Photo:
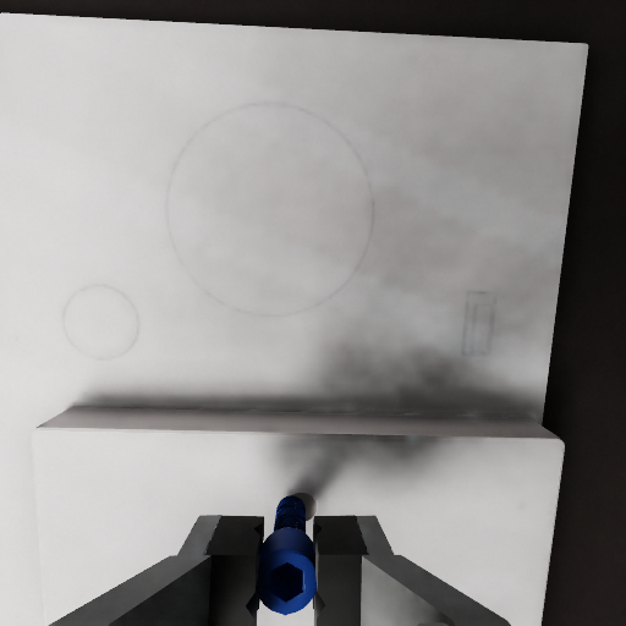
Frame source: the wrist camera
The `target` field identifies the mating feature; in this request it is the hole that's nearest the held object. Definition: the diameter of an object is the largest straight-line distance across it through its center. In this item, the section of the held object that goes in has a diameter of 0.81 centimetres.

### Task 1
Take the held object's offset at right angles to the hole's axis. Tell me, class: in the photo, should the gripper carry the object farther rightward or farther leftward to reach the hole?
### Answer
It should carry it farther rightward.
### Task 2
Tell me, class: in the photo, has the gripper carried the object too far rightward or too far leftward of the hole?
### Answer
It has carried it too far leftward.
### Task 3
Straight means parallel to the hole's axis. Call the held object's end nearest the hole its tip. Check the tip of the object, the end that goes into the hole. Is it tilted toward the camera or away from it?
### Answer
Away from it
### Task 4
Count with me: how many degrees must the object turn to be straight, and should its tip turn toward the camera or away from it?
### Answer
11 degrees, toward the camera.
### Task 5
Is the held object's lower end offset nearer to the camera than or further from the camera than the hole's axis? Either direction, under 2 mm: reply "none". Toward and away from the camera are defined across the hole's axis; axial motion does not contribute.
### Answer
none
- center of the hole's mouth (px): (301, 507)
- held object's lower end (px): (291, 509)
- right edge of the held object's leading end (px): (305, 509)
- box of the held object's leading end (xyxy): [276, 494, 305, 524]
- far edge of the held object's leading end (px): (290, 524)
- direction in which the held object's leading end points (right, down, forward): [-0.03, 0.07, 1.00]
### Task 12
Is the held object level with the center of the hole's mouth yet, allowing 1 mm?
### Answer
yes
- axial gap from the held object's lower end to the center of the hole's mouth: 1 mm
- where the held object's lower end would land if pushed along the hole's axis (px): (291, 507)
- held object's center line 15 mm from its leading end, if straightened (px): (288, 553)
